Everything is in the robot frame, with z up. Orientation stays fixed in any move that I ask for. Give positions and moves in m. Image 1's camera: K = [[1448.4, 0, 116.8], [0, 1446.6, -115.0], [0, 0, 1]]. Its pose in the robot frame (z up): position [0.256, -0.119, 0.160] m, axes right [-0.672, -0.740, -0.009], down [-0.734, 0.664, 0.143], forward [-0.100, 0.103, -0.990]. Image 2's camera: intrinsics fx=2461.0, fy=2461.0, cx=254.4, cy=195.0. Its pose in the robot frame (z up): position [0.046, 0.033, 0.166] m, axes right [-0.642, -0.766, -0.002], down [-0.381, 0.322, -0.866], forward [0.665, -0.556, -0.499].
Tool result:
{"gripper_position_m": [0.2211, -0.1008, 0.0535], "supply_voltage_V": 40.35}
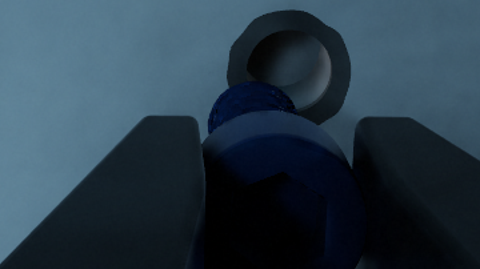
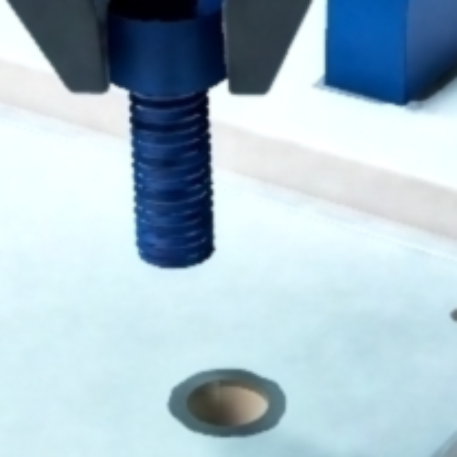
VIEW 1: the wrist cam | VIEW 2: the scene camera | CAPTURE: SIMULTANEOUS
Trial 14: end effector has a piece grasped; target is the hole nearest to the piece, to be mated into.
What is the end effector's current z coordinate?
0.0535

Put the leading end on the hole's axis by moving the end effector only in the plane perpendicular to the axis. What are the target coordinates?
[0.2174, -0.1045, 0.0535]
